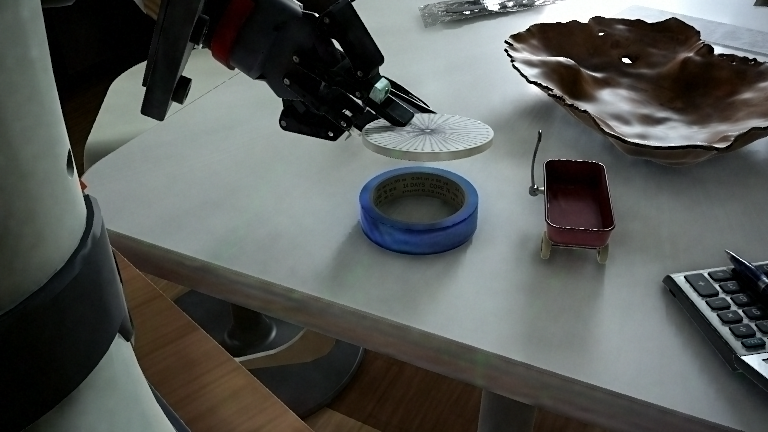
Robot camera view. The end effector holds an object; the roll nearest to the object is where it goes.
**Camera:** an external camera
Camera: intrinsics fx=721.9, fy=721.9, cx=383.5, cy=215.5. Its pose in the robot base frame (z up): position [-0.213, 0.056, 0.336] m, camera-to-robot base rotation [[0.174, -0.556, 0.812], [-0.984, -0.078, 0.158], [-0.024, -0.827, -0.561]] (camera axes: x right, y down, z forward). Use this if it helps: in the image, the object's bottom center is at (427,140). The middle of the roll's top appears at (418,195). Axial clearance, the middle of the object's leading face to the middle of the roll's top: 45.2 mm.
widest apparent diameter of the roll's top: 119 px
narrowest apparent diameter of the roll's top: 64 px
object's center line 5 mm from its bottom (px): (427,134)
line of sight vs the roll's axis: 57 degrees
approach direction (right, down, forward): [0.02, 0.83, 0.56]
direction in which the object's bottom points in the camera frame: [0.01, 0.92, 0.40]
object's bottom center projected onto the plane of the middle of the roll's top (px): (426,189)
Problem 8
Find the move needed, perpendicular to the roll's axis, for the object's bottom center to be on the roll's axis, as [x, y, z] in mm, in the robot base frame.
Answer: [-10.8, 5.1, 0.0]
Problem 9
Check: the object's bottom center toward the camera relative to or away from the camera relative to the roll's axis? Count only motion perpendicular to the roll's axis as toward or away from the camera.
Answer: away
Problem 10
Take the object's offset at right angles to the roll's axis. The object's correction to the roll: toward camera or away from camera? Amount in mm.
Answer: Toward camera, 10 mm.
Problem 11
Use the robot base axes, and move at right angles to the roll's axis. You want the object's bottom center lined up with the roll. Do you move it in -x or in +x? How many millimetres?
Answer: -x, 11 mm
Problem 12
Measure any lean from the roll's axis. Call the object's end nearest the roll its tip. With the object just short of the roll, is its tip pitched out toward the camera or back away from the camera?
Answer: Out toward the camera
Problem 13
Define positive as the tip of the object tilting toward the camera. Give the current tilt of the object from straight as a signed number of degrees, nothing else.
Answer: 10
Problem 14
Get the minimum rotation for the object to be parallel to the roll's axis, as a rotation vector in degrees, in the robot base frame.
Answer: [1, -10, 0]
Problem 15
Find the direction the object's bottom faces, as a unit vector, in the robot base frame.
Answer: [-0.18, -0.02, -0.98]
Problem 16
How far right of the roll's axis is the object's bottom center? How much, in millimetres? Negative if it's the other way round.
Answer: 6
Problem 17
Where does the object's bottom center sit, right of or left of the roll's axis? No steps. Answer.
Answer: right
